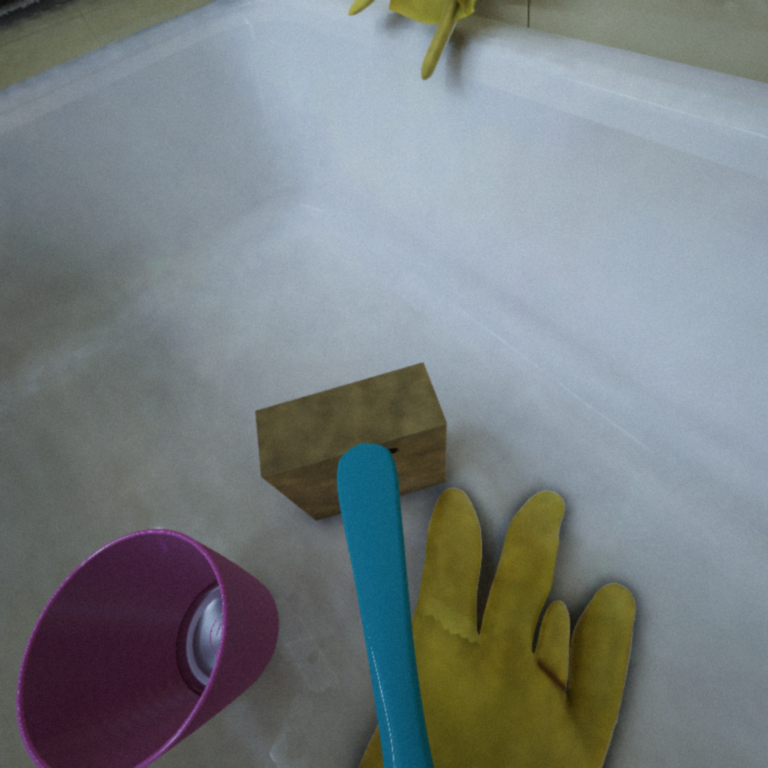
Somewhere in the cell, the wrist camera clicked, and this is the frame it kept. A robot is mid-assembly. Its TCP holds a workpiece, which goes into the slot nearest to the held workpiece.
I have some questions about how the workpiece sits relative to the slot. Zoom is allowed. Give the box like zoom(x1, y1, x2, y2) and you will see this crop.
zoom(220, 330, 570, 680)
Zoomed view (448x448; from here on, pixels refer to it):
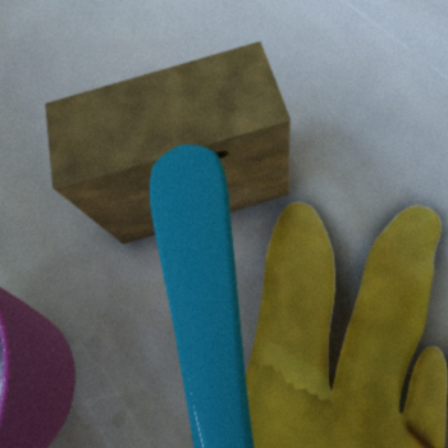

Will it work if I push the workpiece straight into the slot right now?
No. Swing the workpiece's back end 5° right and 14° farther from the camera, pivoting on its leading end. Move the workpiece 3 mm right and 17 mm farther from the camera. Then slide it straight in.
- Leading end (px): [182, 148]
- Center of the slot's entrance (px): [194, 161]
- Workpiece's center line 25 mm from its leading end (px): [192, 218]
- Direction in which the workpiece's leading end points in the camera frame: [-0.15, -0.68, 0.72]
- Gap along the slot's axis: 2 mm
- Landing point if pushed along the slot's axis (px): [181, 143]
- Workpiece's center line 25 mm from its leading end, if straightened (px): [201, 224]
